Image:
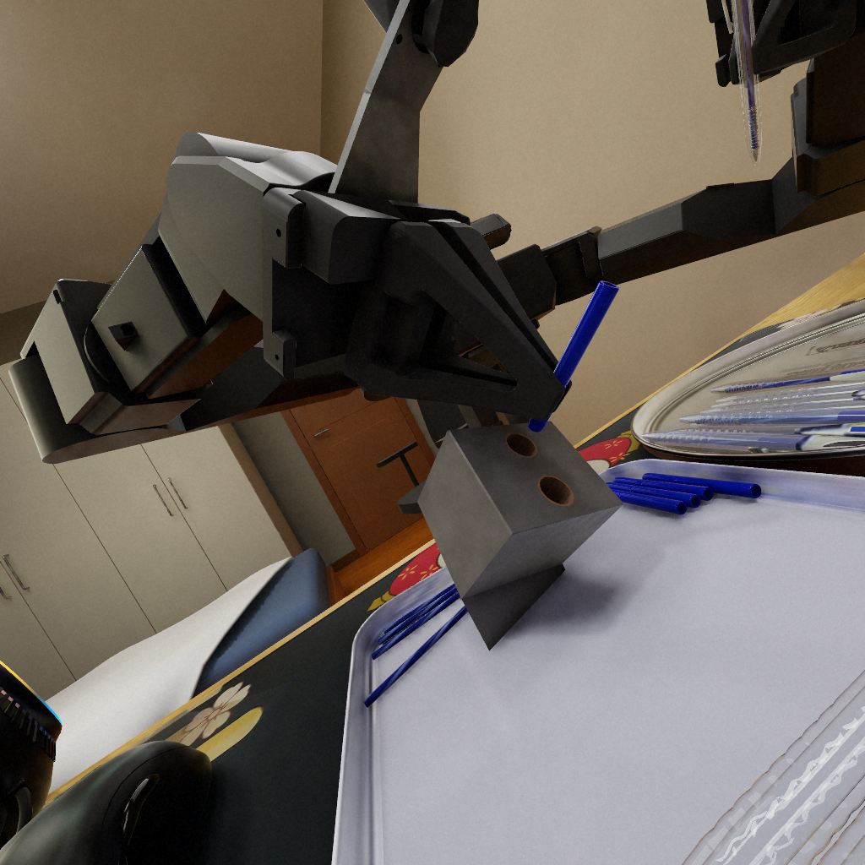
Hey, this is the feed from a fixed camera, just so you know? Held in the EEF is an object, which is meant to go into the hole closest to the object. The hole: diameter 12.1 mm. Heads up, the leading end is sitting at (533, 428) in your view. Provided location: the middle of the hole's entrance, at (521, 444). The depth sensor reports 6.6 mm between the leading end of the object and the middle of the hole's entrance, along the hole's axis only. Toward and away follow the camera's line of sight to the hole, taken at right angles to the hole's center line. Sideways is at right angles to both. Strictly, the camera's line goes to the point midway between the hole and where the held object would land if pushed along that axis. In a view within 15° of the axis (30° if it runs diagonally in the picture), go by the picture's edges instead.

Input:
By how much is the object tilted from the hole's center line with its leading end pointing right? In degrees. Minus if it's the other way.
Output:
4
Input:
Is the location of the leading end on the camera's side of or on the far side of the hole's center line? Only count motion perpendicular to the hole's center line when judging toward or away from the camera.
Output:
far side
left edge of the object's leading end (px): (526, 425)
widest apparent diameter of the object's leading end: 16 px
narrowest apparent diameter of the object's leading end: 8 px
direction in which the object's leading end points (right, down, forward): [-0.23, 0.76, 0.61]
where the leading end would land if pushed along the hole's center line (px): (526, 440)
